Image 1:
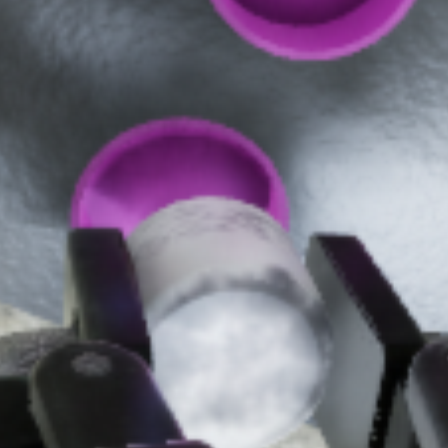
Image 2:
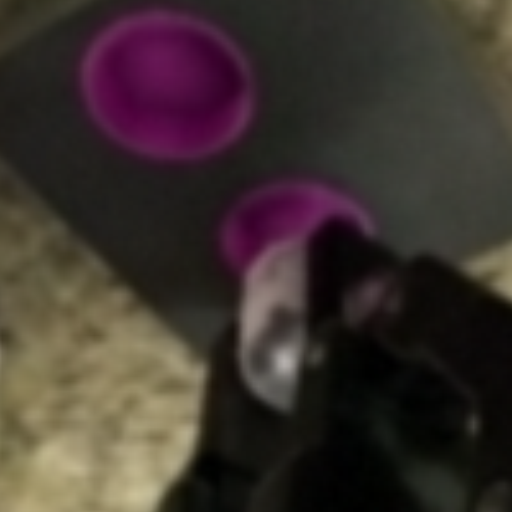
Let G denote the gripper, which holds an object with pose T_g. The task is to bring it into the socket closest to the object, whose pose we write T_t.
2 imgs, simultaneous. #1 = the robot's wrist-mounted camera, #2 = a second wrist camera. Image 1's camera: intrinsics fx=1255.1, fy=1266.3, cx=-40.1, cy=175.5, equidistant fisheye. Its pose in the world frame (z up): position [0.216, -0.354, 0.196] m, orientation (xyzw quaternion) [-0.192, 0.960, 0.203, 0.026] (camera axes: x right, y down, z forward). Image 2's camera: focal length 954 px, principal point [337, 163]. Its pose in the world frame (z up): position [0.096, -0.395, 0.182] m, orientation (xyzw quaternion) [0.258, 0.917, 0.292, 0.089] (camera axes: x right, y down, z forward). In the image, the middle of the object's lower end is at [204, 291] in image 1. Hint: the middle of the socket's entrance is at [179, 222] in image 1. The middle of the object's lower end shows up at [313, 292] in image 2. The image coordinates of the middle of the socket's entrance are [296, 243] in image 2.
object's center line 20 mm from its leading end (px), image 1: [228, 363]
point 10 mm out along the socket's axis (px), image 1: [182, 251]
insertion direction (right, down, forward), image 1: [0.13, -0.38, 0.92]
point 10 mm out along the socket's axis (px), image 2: [294, 274]
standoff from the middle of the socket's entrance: 16 mm
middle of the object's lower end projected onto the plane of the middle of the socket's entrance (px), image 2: [316, 241]
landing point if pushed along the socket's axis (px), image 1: [199, 241]
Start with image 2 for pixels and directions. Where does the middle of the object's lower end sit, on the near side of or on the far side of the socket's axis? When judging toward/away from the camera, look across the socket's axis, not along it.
near side
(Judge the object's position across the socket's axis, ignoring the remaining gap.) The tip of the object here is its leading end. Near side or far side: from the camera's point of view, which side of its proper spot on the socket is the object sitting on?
Near side
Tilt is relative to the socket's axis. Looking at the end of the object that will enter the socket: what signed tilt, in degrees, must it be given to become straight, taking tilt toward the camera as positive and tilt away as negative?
5°
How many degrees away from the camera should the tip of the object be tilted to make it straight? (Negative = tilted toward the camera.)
-5°
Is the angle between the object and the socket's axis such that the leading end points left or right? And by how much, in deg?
left, 3 degrees
